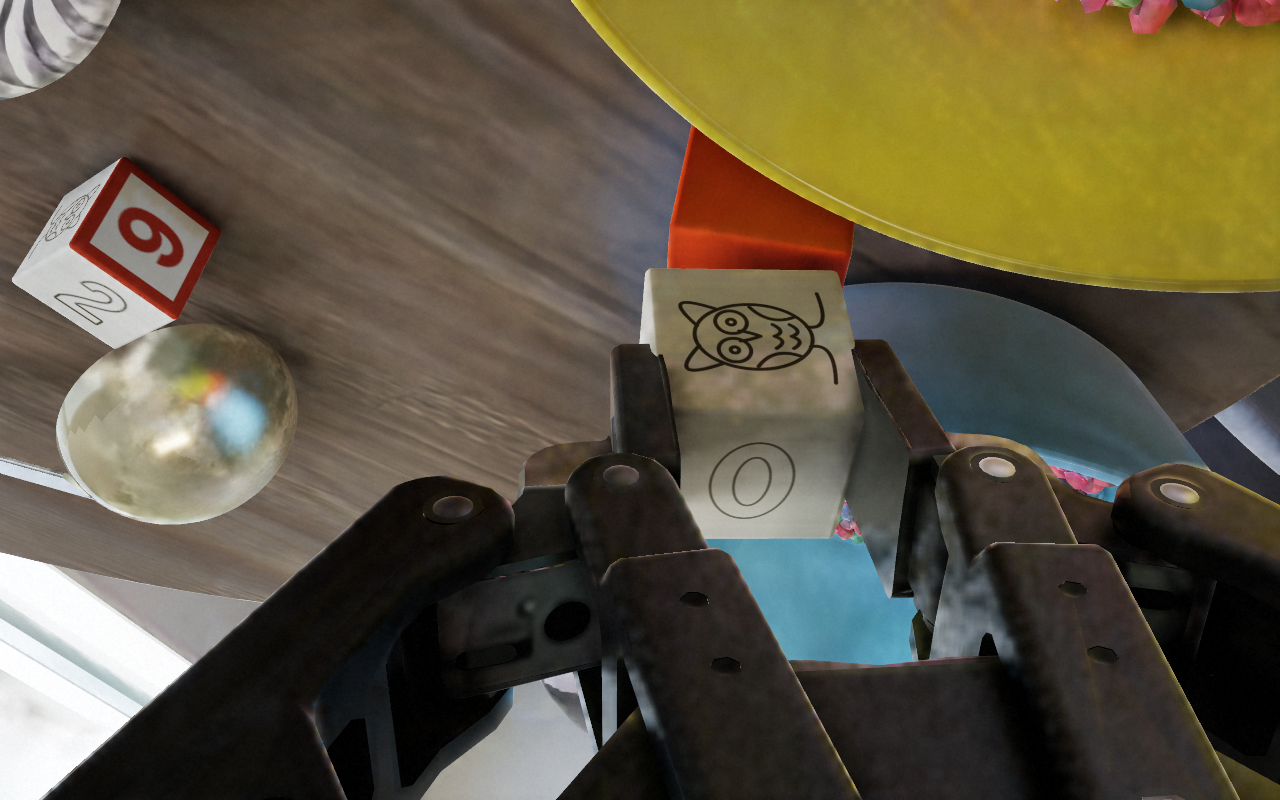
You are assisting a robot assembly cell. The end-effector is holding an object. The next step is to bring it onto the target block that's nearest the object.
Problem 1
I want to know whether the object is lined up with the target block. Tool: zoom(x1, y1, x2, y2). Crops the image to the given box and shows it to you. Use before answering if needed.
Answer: zoom(470, 130, 940, 600)
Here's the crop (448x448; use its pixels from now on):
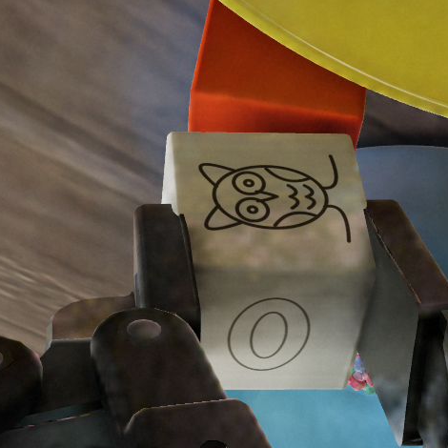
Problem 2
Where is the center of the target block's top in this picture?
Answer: (267, 161)
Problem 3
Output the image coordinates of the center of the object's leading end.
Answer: (249, 196)
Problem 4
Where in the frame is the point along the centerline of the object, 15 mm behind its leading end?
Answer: (258, 262)
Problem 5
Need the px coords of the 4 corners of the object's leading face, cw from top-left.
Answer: (166, 128), (351, 130), (321, 255), (156, 254)
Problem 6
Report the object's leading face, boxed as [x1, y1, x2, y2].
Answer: [156, 128, 351, 255]
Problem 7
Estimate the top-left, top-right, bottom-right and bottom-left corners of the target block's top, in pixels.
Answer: (188, 92), (365, 118), (337, 223), (182, 199)
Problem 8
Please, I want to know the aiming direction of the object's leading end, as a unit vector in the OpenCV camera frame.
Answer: [-0.05, -0.75, 0.66]
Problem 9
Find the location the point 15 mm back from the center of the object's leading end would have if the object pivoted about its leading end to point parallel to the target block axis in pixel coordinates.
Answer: (237, 268)
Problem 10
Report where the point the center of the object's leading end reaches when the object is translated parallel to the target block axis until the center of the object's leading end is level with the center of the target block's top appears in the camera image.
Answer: (255, 159)
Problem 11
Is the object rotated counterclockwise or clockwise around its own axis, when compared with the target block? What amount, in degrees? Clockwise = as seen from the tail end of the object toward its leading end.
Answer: 1.5° clockwise
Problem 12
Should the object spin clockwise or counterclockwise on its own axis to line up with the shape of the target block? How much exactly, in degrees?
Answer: 1.5° counterclockwise
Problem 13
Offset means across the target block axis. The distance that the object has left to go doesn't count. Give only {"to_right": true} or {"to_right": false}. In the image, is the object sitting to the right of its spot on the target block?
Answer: {"to_right": false}
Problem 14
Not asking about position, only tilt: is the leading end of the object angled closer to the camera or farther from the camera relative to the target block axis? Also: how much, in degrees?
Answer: 7.5° farther
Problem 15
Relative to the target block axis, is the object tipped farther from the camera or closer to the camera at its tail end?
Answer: Closer
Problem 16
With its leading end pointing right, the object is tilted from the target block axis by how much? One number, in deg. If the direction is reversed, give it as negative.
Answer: -12.3
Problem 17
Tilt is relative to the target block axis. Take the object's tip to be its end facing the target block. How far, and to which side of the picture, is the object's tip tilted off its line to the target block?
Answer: 12.3° to the left
